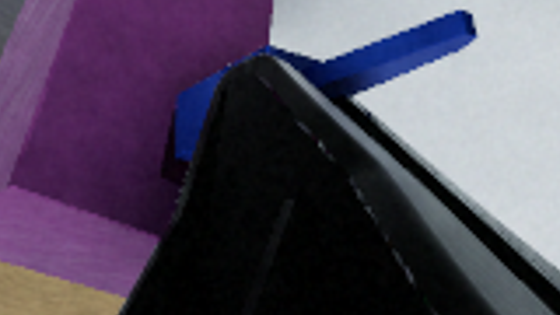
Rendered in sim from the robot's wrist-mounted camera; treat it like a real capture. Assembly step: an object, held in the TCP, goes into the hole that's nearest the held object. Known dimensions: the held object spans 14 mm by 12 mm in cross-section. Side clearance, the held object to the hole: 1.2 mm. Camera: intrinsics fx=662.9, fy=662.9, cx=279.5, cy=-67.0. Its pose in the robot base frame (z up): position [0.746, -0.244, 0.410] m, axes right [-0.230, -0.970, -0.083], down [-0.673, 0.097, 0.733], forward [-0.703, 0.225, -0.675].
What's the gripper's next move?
Roll the object 12 degrees clockwise, as seen from its rear end. Shift the object 3.6 mm down in the image. Then push it straight in.
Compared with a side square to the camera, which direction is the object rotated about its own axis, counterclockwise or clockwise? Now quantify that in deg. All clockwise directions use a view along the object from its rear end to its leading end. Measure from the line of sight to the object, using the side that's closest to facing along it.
clockwise, 29 degrees
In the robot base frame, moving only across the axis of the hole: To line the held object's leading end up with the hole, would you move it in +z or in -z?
+z
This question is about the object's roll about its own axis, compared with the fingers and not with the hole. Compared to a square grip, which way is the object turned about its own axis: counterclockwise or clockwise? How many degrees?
counterclockwise, 11 degrees
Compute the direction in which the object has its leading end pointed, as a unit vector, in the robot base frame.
[-0.58, 0.81, -0.02]
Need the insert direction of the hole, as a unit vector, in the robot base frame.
[-0.59, 0.81, 0.00]
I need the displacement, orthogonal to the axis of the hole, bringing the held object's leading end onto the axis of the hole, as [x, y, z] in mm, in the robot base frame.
[-1.9, -1.4, 2.6]
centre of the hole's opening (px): (202, 154)
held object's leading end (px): (206, 131)
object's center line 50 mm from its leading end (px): (408, 36)
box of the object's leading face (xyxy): [174, 94, 236, 168]
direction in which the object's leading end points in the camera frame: [-0.65, 0.46, 0.61]
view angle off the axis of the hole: 39 degrees
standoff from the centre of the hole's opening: 3.9 mm
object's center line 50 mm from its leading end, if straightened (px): (406, 29)
